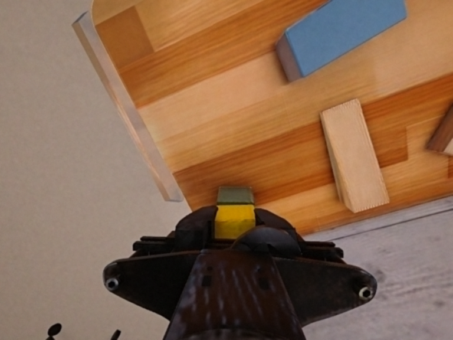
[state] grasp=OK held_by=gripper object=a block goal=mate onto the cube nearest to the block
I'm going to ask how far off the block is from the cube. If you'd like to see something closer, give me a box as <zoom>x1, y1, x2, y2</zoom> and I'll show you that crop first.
<zoom>190, 160, 290, 260</zoom>
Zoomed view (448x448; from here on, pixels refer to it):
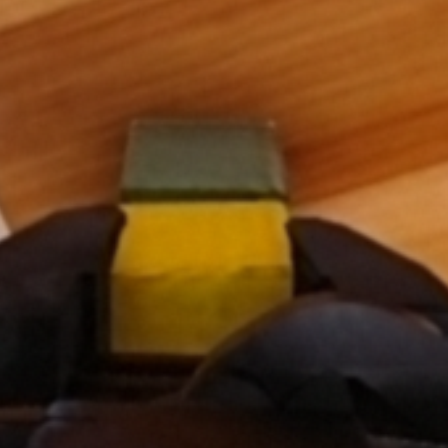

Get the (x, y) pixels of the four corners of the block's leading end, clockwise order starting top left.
[116, 201], [284, 197], [286, 357], [123, 359]

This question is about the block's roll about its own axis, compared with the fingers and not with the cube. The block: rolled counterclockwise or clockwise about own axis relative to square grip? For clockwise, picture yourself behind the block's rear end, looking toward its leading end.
Counterclockwise

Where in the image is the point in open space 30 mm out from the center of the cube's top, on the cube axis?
[208, 379]

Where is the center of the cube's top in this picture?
[204, 259]

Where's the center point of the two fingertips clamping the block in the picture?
[201, 288]

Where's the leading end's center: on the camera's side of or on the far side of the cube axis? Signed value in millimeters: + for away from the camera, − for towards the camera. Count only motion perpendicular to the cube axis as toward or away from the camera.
0

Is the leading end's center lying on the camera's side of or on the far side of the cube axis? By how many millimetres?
0 mm

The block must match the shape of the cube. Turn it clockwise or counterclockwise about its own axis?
Clockwise

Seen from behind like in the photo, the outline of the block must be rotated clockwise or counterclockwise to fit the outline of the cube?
clockwise

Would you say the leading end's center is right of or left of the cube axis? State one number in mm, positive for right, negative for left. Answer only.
-1

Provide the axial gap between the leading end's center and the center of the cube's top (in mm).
6

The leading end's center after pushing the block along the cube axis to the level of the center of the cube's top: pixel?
[201, 260]

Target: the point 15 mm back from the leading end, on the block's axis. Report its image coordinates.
[202, 321]

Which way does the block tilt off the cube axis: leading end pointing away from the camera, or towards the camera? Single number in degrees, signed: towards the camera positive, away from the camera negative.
-11

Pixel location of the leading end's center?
[202, 280]

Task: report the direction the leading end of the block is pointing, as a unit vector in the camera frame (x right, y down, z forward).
[0.04, -0.14, 0.99]
